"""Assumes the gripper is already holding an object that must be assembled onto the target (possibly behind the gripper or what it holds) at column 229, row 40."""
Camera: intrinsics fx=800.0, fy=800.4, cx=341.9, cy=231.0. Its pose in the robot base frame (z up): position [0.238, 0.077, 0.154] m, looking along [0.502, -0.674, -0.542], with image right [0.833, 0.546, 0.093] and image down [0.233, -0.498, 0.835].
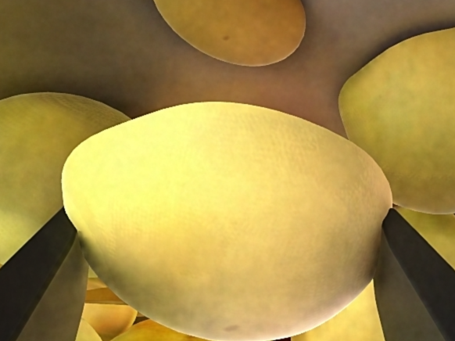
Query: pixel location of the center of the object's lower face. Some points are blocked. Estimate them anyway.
(235,201)
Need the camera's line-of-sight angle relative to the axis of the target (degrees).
43.4
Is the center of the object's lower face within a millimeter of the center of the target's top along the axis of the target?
No
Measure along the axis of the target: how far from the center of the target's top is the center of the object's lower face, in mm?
43.2 mm
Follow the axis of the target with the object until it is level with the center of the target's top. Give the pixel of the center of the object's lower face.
(231,53)
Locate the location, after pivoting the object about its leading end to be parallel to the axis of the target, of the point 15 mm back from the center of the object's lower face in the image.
(237,262)
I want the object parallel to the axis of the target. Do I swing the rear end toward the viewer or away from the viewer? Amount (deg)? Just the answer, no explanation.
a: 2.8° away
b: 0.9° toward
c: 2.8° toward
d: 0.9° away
c
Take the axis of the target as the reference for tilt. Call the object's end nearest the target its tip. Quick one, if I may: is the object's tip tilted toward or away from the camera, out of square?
Toward
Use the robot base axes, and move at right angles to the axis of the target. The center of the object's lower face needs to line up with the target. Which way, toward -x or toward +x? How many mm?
2.4 mm -x
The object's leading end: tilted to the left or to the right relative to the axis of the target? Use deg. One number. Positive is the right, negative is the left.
-0.4
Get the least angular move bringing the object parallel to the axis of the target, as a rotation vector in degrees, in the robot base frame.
[-2, -2, 0]
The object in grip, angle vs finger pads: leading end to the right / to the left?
Left
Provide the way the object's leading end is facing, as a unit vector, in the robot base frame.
[-0.03, 0.04, -1.00]
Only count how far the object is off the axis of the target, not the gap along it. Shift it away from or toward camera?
Toward
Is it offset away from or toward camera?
Away
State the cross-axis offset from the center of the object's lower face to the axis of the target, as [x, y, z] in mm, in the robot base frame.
[-2.4, 3.6, 0.0]
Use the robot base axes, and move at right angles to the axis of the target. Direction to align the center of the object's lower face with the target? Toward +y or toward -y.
+y
